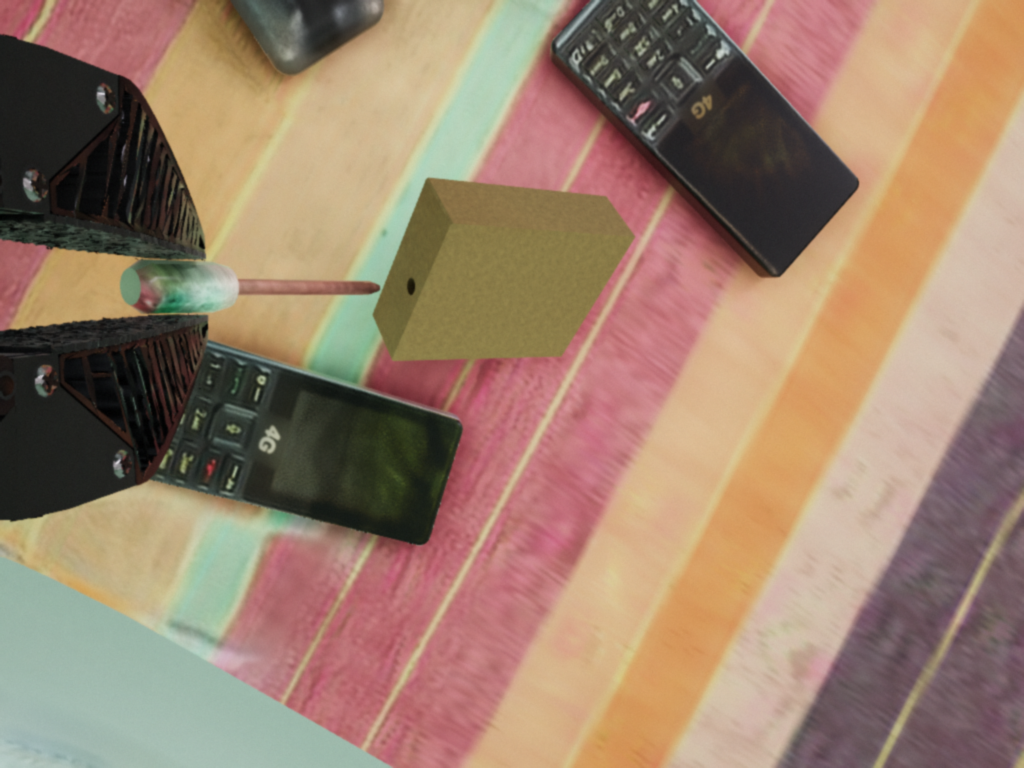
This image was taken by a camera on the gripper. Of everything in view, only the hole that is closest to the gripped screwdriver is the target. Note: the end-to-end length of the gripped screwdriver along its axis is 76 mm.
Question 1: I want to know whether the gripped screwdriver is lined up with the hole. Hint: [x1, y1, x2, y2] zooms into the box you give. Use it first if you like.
[290, 230, 470, 410]
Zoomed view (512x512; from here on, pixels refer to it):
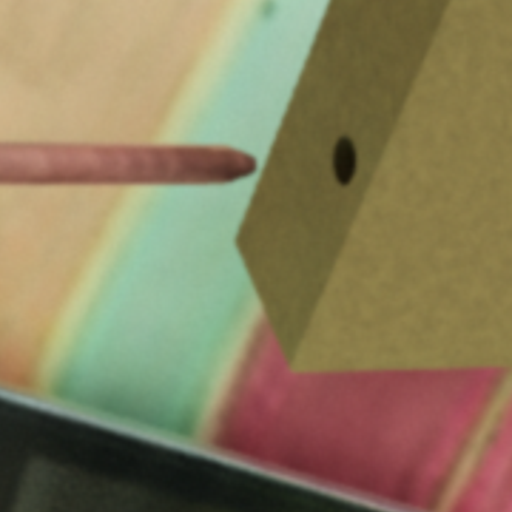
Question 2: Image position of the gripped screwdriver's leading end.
[250, 164]
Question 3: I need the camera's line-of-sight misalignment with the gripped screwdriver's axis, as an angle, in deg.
43.9
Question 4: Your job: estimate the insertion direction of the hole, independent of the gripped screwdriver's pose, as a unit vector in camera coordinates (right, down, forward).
[0.83, -0.04, 0.55]
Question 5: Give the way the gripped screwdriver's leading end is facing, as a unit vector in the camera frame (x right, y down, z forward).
[0.58, -0.09, 0.81]
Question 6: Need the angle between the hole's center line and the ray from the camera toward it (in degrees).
63.3
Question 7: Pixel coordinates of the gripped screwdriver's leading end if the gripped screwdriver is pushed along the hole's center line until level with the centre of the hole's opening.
[309, 166]
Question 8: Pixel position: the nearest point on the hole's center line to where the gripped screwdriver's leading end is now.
[284, 158]
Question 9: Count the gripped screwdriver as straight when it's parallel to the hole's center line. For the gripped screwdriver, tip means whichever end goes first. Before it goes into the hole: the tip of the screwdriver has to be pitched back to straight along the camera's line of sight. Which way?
Toward the lens
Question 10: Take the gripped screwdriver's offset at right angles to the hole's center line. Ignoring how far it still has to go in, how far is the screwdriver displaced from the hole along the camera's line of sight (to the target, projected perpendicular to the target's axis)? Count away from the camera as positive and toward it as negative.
+7.9 mm
